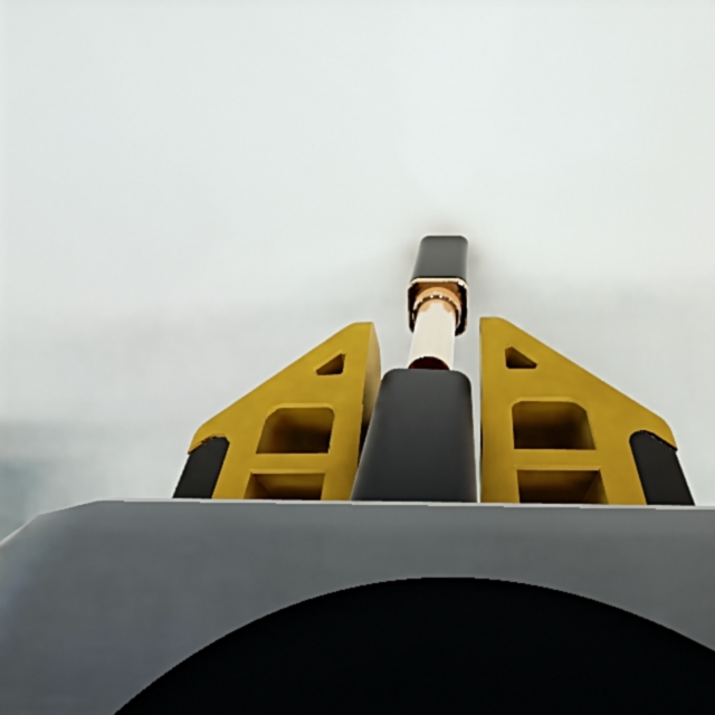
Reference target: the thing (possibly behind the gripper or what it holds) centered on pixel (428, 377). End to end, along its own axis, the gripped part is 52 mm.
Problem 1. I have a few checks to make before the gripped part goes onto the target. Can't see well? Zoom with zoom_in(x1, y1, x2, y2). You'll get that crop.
zoom_in(300, 270, 590, 560)
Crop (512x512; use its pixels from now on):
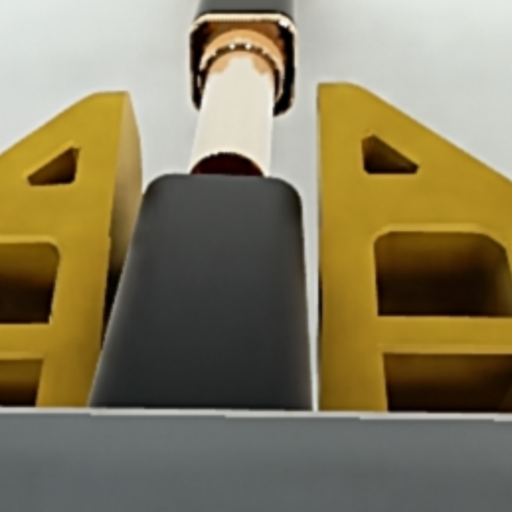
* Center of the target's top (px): [226, 188]
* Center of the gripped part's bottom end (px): [220, 248]
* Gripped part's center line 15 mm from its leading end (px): [212, 325]
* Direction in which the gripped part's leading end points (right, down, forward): [0.13, -0.35, 0.93]
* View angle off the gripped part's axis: 25 degrees
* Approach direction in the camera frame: [0.15, -0.41, 0.90]
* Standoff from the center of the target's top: 22 mm
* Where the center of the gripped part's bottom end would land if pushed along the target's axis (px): [232, 152]
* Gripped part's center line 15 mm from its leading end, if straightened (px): [209, 335]
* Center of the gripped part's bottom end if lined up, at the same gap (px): [213, 289]
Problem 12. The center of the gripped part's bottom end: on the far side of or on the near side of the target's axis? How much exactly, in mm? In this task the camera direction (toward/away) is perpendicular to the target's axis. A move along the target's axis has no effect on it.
Near side, 5 mm
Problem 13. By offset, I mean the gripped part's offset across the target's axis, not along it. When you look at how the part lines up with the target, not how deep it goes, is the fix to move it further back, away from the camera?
Yes
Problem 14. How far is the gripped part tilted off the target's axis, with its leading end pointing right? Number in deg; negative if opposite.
-1
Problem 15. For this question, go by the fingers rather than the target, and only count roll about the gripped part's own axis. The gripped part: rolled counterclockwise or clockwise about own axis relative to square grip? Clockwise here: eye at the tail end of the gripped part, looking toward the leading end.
Clockwise
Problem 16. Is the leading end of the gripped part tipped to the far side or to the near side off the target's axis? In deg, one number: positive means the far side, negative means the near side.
4
